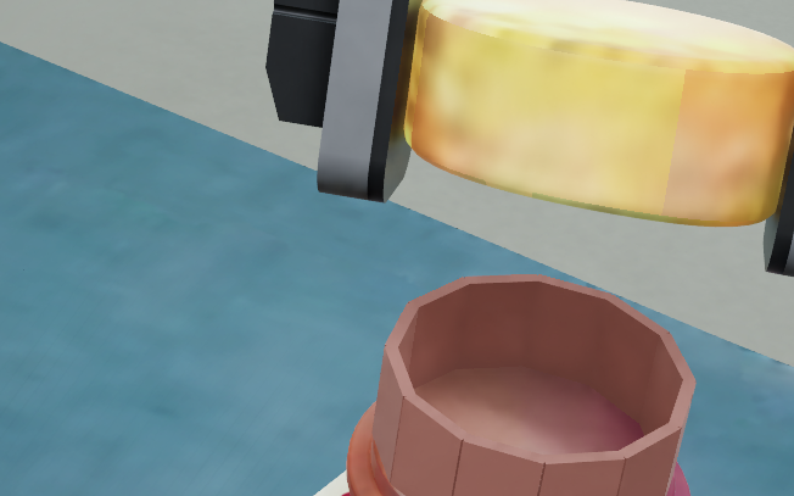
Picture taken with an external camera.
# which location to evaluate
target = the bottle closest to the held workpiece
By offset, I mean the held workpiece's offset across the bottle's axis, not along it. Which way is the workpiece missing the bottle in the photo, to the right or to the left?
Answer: It's missing it to the right.

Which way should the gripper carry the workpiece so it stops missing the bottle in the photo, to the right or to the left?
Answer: It should carry it to the left.

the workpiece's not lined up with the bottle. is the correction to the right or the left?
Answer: to the left

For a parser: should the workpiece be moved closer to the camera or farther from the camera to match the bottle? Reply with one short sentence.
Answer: It should be moved closer to the camera.

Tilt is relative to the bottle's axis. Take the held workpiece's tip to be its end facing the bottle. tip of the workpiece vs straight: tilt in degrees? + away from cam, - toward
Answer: -18.4°

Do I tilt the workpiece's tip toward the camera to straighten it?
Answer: No.
